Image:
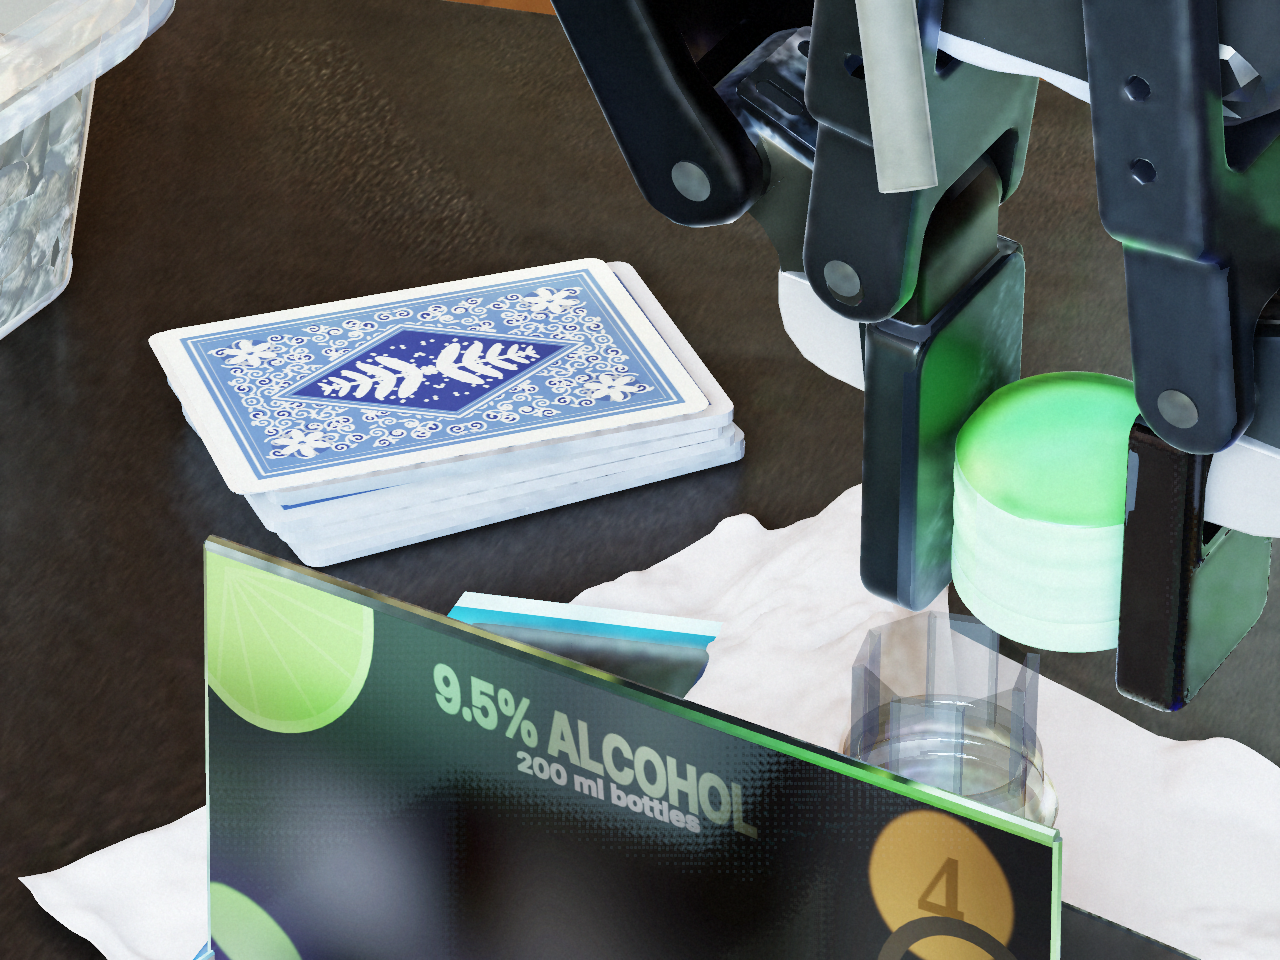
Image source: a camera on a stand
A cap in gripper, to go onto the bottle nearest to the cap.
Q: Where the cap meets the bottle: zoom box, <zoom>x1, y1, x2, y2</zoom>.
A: <zoom>530, 210, 1280, 960</zoom>
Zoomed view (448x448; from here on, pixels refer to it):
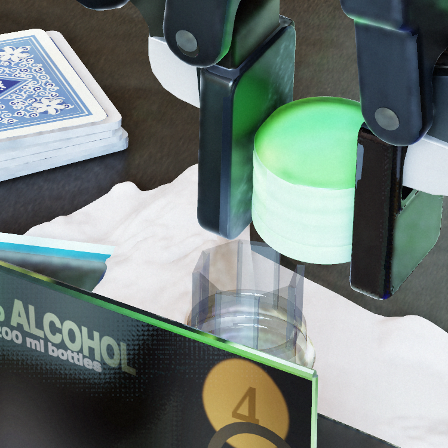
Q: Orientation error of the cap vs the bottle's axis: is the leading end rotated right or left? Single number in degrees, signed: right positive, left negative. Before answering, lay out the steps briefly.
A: Leading end at [324, 216]
10 mm back along its center line: [325, 173]
If it were straight, that would be at [326, 167]
The difference has a component of 0.6 px left
At about 5.7 px/mm, that's 0.6 / 5.7 = 0.1 mm
Its tail end leans asin(0.1 / 10) = 1° that way, so its leading end points right
Answer: 1
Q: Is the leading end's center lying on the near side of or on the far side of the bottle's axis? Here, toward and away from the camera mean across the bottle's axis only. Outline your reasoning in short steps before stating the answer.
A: Leading end at [324, 216], bottle at [248, 269]
Gap along the axis ≈ 14.1 mm
Pushed straight on, it lands at [320, 282]
Its miss has a component of 10.2 px to the near side
Scale that way ≈ 2.99 px/mm
Offset = 10.2 / 2.99 = 3.4 mm
Answer: near side
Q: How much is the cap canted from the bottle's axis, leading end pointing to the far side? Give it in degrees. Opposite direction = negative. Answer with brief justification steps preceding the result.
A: Leading end at [324, 216]
10 mm back along its center line: [325, 173]
If it were straight, that would be at [326, 167]
The difference has a component of 5.2 px to the near side
At about 2.9 px/mm, that's 5.2 / 2.9 = 1.8 mm
Its tail end leans asin(1.8 / 10) = 10° that way, so its leading end points to the far side
Answer: 10
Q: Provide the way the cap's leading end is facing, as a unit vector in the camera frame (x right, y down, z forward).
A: [0.03, 0.76, 0.65]
